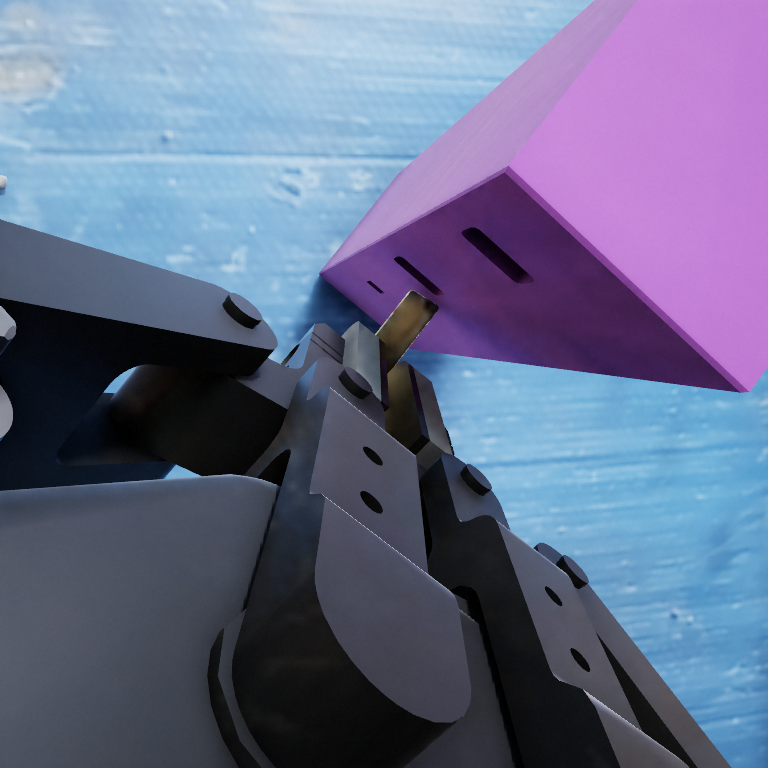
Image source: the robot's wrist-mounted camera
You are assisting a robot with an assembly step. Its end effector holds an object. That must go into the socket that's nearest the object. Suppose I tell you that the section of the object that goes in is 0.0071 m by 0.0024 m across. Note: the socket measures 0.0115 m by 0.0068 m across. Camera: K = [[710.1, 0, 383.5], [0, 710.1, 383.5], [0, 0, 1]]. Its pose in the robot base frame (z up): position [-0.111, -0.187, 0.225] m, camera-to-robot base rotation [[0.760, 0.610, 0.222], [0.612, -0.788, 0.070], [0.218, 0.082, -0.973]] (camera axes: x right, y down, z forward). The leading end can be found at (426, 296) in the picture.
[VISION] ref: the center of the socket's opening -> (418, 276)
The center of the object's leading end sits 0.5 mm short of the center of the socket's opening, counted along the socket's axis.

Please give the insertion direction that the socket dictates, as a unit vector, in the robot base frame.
[0.00, 1.00, 0.00]
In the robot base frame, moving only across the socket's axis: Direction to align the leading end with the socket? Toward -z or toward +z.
+z
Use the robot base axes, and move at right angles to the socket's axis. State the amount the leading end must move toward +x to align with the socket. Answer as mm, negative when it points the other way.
-5.2
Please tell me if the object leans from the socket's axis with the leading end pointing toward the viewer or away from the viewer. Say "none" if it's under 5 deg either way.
none
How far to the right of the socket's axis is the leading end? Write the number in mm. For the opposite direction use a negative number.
3.8
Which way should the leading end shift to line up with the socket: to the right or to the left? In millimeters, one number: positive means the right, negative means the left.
-3.8
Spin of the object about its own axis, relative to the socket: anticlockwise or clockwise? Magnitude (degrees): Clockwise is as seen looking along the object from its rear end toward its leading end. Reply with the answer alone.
5 deg anticlockwise
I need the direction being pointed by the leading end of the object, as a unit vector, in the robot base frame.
[0.00, 1.00, -0.01]
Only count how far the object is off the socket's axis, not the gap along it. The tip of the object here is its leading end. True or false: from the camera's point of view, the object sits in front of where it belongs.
False
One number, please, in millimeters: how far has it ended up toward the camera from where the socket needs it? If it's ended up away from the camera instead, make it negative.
-8.3 mm
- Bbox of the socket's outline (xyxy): [392, 255, 445, 295]
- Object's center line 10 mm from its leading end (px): (397, 334)
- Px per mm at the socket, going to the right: 5.2
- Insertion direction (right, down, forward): [0.61, -0.79, 0.07]
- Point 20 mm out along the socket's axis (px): (355, 357)
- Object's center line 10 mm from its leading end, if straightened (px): (396, 334)
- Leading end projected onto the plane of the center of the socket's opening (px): (428, 295)
